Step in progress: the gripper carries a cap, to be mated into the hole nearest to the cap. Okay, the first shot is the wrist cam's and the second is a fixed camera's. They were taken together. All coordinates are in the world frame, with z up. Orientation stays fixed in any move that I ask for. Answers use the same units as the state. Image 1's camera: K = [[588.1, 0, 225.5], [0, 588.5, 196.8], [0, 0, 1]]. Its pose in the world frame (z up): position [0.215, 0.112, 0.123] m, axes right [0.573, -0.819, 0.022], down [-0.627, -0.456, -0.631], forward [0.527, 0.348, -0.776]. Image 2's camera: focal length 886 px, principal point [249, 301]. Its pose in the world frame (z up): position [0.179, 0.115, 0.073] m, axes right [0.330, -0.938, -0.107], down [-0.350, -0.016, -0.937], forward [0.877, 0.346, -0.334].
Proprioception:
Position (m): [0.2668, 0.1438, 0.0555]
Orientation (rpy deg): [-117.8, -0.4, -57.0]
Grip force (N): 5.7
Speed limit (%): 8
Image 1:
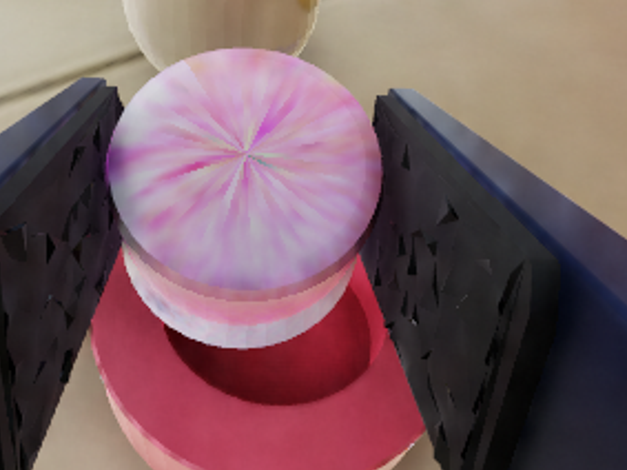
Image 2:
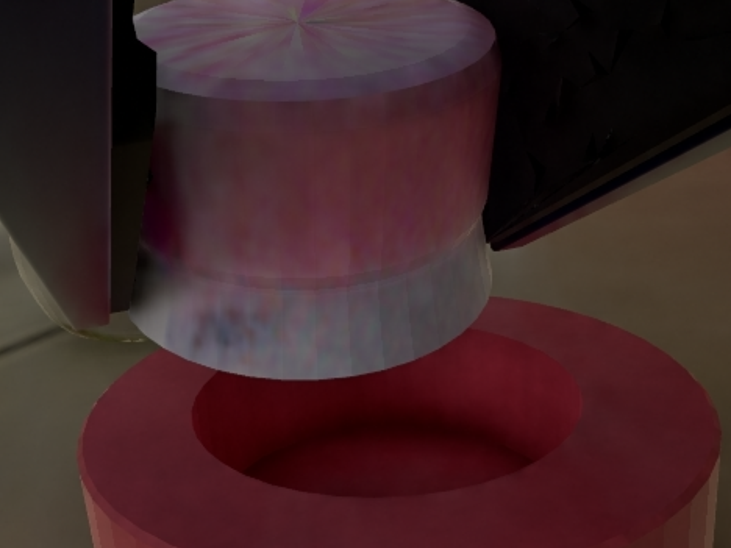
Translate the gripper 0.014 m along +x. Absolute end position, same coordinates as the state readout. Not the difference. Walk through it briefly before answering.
Now at [0.2668, 0.1438, 0.0555]
Move by [0.0140, 0.0000, 0.0000]
x: 0.2668 + 0.0140 = 0.2808
y: 0.1438 + 0.0000 = 0.1438
z: 0.0555 + 0.0000 = 0.0555
So: [0.2808, 0.1438, 0.0555]

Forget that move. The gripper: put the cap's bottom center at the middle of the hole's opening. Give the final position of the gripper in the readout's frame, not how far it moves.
[0.2684, 0.1368, 0.0401]
